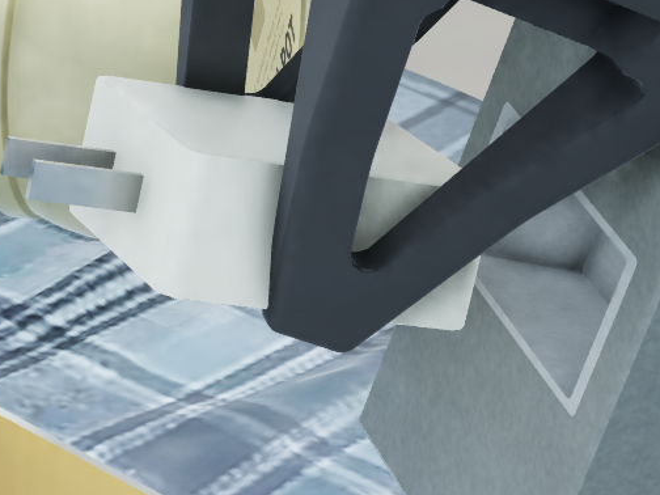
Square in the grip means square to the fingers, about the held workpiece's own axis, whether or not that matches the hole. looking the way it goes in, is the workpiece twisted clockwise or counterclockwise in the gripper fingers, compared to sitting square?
counterclockwise

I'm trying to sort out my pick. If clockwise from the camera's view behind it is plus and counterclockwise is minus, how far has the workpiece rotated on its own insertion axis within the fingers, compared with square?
-12°

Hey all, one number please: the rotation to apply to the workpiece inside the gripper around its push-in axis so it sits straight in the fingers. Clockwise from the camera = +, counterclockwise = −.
12°

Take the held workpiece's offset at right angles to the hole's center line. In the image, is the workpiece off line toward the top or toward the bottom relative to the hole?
Toward the top

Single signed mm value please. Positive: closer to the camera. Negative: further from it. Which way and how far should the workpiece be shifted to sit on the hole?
13

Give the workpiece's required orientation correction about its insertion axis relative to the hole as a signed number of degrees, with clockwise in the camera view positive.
11°

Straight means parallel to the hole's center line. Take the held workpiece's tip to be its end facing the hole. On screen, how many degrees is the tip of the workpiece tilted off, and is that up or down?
3°, up
